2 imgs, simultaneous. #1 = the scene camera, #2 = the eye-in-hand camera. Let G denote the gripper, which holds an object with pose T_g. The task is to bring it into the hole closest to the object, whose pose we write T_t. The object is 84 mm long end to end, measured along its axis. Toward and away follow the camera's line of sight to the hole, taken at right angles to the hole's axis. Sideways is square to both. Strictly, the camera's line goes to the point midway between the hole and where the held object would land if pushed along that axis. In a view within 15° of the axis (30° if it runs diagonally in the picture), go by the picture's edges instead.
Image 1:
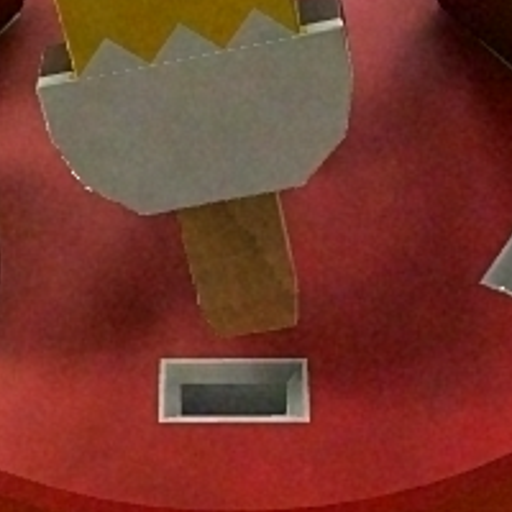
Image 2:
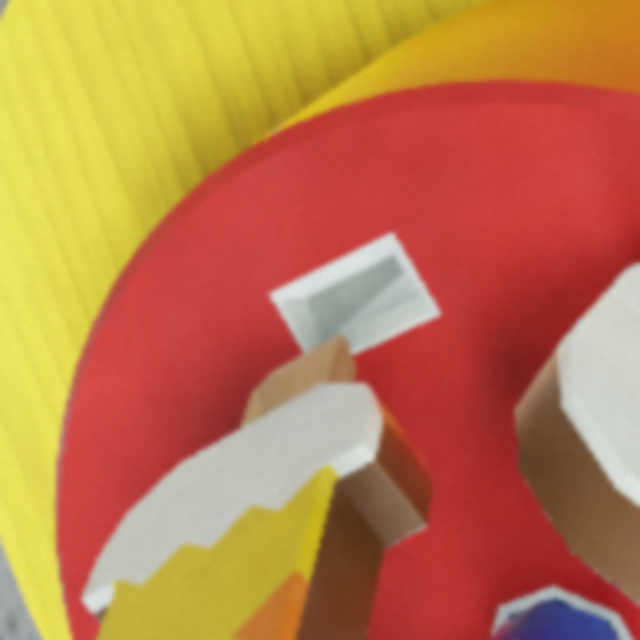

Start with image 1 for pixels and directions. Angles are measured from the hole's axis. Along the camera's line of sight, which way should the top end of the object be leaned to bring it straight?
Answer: Toward the camera
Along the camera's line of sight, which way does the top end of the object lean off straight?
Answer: Away from the camera
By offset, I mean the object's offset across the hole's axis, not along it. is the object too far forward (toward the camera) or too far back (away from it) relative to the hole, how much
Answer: too far back, 2 mm
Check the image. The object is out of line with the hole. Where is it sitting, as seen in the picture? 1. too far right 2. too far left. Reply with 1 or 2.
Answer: 1
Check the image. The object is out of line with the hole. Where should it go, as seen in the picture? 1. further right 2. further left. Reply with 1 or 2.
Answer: 2
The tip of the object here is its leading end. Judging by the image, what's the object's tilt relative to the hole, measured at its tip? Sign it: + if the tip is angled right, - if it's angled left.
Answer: 11.6°
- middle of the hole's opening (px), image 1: (233, 389)
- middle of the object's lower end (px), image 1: (257, 329)
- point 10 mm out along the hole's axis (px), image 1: (233, 316)
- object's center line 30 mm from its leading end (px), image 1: (188, 37)
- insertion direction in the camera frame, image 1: [0.05, 0.68, 0.73]
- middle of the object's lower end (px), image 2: (310, 358)
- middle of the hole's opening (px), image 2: (353, 303)
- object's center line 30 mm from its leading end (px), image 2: (250, 563)
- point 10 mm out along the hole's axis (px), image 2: (302, 348)
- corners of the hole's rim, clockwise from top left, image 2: (284, 299), (389, 247), (424, 307), (318, 357)
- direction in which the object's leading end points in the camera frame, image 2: [0.18, -0.36, 0.91]
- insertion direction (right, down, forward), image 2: [0.47, -0.26, 0.85]
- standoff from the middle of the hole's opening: 0.007 m
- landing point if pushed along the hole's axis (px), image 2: (343, 328)
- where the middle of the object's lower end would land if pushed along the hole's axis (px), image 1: (256, 377)
